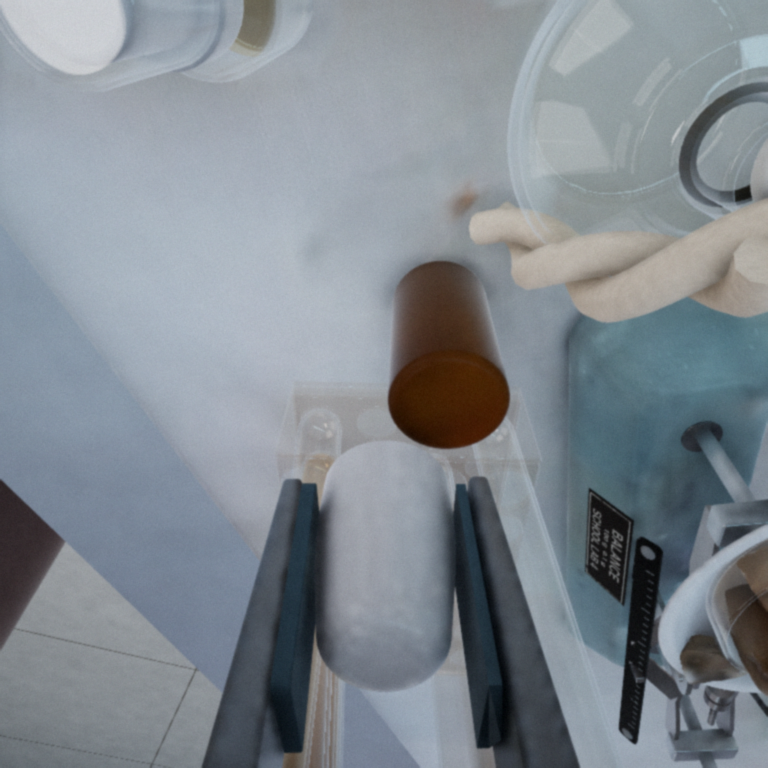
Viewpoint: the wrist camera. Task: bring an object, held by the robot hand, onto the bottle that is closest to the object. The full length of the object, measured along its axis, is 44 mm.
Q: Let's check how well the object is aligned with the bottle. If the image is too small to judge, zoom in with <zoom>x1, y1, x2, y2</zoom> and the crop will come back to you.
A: <zoom>180, 270, 650, 740</zoom>
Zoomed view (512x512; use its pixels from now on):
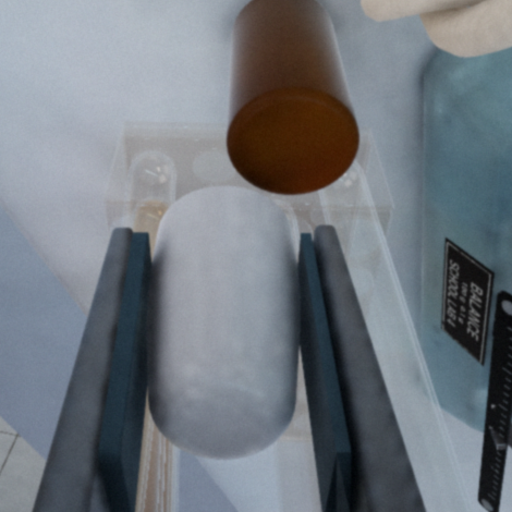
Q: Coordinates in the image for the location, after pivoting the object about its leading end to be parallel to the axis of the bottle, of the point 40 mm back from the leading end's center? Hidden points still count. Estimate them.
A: (221, 415)
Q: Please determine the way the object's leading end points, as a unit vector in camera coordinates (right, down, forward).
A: [0.02, -0.53, 0.85]
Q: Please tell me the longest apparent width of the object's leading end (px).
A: 135 px
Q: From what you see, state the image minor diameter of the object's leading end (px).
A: 101 px
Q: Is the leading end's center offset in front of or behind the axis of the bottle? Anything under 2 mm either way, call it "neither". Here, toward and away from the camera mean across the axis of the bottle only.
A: Behind
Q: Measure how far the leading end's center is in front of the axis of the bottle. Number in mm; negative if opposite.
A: -8
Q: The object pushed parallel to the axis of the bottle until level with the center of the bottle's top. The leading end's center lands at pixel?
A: (226, 179)
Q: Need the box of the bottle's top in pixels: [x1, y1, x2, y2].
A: [232, 97, 357, 197]
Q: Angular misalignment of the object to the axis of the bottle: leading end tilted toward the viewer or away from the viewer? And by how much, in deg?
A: Away, 3.6 deg
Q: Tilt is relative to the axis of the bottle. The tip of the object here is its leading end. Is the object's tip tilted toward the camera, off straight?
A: No.
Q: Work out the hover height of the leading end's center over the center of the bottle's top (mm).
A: 20 mm
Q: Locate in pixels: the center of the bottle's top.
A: (294, 150)
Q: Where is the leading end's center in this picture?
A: (225, 238)
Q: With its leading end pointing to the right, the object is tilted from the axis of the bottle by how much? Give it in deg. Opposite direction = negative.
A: -0.3
